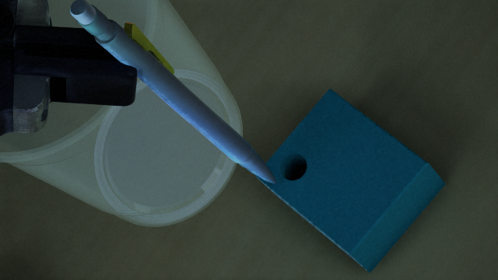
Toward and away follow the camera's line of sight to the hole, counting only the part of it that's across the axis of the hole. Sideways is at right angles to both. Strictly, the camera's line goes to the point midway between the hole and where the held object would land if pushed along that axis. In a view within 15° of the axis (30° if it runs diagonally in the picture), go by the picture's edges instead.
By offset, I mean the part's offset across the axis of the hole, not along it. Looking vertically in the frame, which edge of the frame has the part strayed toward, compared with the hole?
The bottom edge
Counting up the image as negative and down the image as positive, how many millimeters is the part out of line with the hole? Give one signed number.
+9 mm
